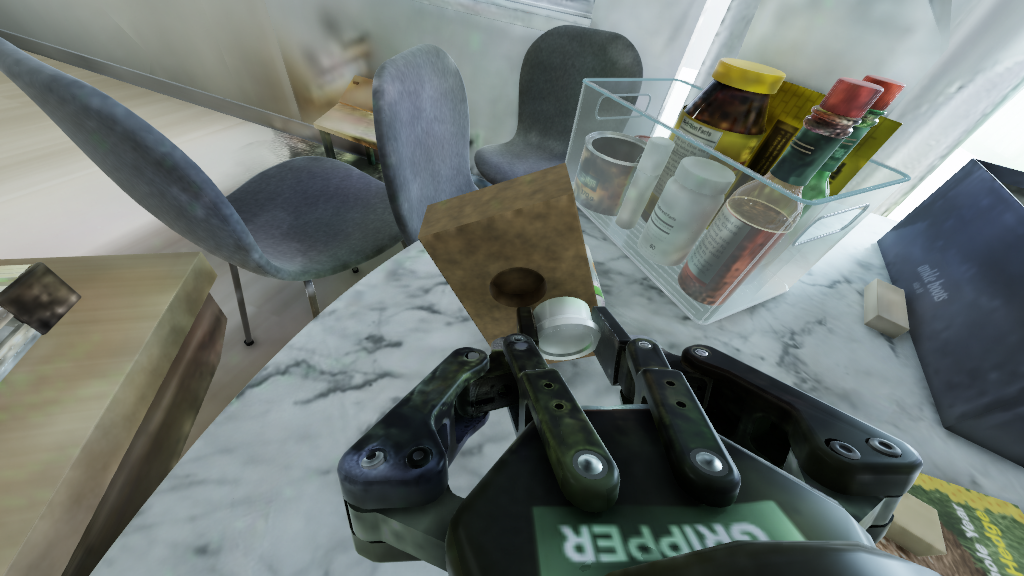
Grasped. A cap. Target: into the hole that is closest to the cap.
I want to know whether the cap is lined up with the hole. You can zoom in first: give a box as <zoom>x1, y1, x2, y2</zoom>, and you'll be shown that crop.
<zoom>430, 140, 680, 390</zoom>
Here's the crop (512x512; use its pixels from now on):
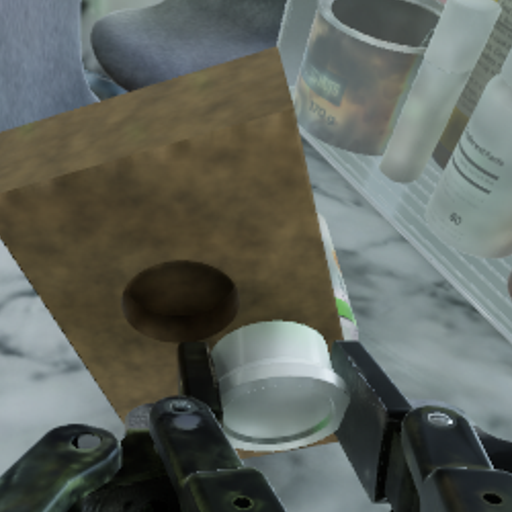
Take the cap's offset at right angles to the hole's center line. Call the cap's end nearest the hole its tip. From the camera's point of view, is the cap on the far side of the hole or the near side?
The far side
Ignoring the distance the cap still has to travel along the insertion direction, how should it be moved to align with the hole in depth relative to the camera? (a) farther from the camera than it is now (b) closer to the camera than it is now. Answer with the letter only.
b
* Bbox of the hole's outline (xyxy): [121, 260, 239, 342]
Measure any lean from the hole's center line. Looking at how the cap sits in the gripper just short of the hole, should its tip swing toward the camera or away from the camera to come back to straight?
Its tip should swing 5° away from the camera.
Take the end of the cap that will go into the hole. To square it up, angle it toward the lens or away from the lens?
Away from the lens
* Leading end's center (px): (267, 356)
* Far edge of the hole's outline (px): (186, 342)
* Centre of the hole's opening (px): (180, 304)
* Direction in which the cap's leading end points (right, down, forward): [-0.03, -0.77, 0.64]
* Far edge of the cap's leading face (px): (267, 387)
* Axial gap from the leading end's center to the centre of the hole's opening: 16 mm
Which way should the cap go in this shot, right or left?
It should go left.
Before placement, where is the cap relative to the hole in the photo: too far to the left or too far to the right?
It's too far to the right.
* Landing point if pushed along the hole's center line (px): (260, 308)
